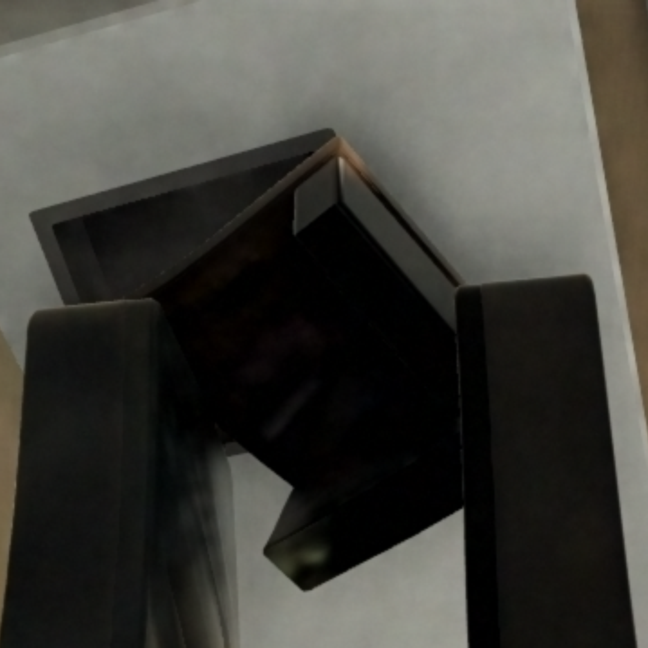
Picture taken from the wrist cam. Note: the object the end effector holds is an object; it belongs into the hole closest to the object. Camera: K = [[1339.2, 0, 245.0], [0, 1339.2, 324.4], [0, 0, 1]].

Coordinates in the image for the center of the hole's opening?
x=229, y=318
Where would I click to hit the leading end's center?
x=331, y=338
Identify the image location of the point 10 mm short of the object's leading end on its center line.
x=333, y=442
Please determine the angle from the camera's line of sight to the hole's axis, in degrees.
39
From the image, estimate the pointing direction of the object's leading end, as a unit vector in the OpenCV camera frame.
[0.05, -0.55, 0.83]
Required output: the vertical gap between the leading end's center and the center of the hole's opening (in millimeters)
8.6
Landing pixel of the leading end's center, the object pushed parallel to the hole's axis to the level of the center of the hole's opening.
x=327, y=253
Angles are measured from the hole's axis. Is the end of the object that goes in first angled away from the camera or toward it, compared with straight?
away
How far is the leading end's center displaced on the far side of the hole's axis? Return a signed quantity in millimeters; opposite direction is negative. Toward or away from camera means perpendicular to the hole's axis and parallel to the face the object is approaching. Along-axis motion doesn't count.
-5.4
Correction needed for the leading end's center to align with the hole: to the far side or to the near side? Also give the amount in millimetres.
5.4 mm to the far side
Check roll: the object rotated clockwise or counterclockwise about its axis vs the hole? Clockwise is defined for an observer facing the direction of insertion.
counterclockwise
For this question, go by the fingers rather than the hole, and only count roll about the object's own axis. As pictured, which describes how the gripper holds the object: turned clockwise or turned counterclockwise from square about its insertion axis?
It's held turned counterclockwise from square.
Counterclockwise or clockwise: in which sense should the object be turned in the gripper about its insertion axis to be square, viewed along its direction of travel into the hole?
Clockwise
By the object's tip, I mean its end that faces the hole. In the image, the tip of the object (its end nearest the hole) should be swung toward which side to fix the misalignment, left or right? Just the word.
left
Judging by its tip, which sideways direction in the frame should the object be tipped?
Left
